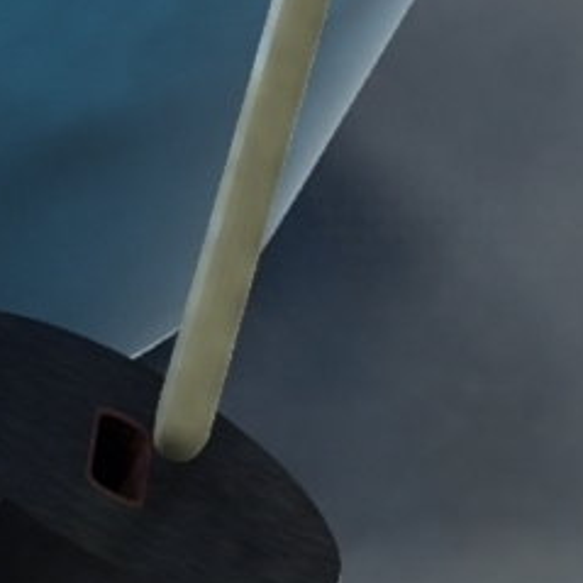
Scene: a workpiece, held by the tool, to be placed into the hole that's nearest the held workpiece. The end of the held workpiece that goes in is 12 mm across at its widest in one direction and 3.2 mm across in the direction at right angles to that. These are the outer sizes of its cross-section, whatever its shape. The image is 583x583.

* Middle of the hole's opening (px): (119, 456)
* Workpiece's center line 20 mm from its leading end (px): (249, 185)
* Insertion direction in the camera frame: [-0.50, 0.79, 0.35]
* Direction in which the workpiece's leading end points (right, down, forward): [-0.28, 0.96, 0.10]
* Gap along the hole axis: 2 mm
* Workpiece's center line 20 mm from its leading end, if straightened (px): (309, 229)
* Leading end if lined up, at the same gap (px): (130, 438)
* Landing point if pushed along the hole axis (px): (160, 479)
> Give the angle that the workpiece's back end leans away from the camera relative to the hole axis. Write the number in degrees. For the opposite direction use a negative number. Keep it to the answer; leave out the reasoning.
16
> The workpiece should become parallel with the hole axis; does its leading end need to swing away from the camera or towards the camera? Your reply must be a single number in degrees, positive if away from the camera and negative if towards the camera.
16
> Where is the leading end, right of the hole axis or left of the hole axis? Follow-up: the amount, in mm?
3 mm right
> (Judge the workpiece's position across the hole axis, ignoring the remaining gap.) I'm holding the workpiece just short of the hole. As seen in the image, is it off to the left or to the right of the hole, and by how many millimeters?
To the right, 3 mm
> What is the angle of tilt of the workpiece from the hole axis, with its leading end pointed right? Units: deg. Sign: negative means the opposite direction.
15
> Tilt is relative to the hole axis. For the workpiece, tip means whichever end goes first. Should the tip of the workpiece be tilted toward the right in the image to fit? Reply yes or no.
no
